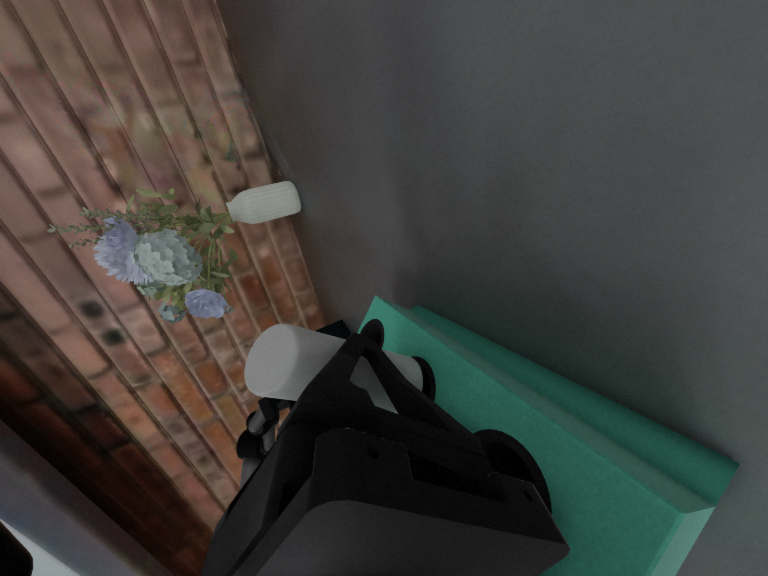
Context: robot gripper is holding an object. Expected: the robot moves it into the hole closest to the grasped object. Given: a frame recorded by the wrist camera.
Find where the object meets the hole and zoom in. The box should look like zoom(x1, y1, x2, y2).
zoom(200, 270, 490, 560)
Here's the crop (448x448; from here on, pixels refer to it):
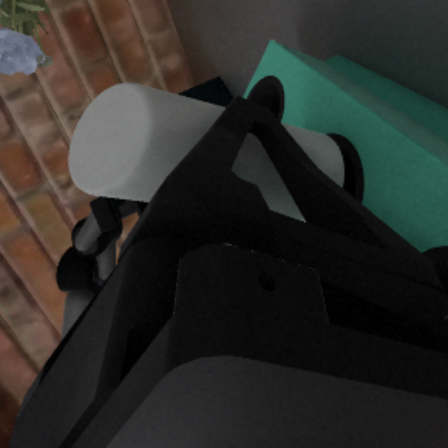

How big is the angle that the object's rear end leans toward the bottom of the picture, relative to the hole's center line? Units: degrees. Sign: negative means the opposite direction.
1
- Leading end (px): x=316, y=176
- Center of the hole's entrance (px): x=324, y=186
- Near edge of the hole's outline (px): x=355, y=194
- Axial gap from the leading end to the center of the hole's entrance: 5 mm
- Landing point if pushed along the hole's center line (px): x=325, y=178
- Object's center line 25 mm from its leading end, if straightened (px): x=266, y=164
